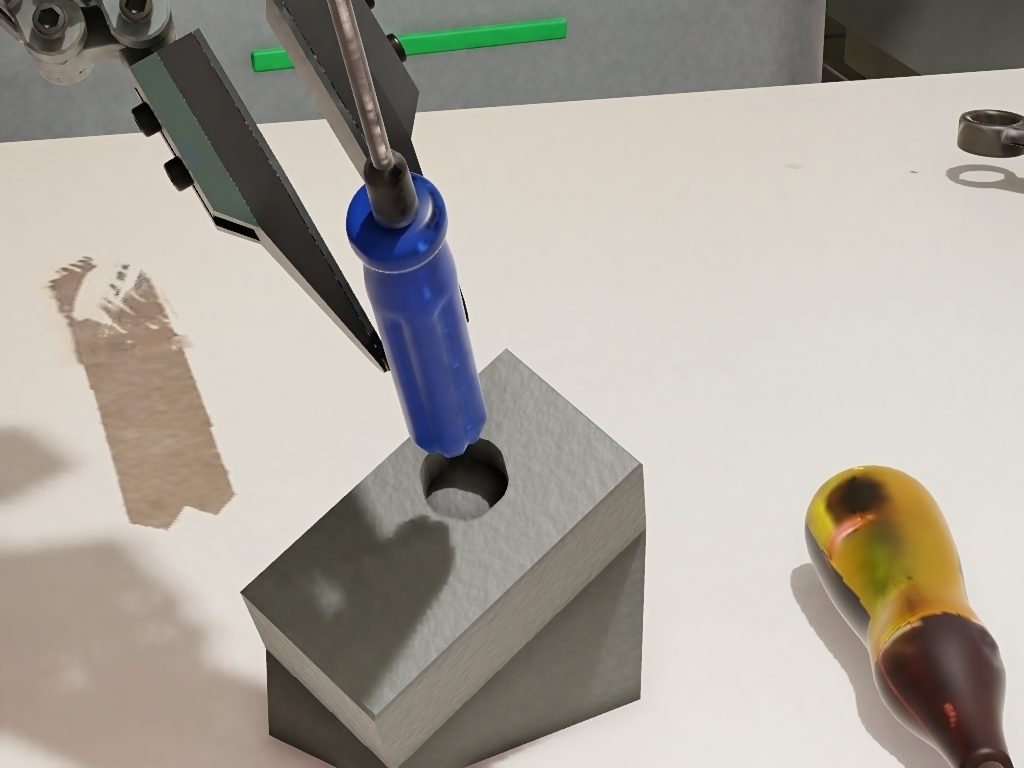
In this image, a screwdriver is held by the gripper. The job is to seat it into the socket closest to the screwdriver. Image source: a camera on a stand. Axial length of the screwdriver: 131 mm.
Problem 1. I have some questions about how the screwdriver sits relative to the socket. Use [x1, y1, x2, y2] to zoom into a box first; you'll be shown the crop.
[220, 230, 580, 590]
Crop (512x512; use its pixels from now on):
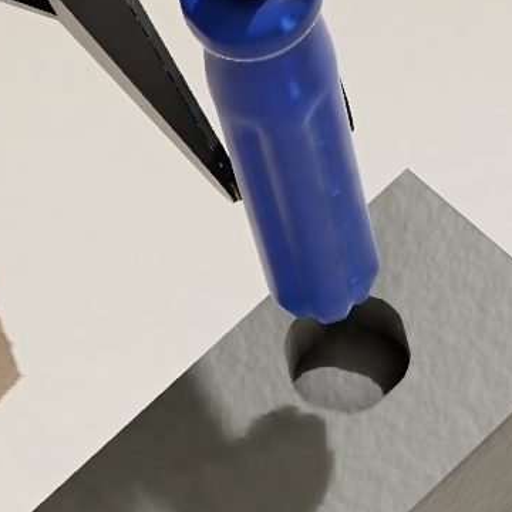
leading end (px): x=327, y=286
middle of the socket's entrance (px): x=346, y=351
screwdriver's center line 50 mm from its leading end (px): x=267, y=56
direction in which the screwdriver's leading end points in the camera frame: [0.10, 0.50, 0.86]
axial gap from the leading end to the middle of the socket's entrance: 19.6 mm
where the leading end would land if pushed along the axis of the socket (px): x=342, y=356
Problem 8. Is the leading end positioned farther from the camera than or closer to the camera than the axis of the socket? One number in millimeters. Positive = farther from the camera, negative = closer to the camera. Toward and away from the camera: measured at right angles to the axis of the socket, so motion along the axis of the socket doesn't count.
-0.6
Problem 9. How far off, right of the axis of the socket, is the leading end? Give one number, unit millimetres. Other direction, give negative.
-0.6
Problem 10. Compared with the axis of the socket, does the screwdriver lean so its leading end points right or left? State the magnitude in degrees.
right, 1°
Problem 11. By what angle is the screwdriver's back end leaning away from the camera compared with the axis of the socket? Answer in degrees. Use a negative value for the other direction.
+3
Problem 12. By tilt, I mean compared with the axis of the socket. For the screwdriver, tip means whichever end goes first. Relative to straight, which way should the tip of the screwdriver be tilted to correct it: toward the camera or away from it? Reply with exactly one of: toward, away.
away
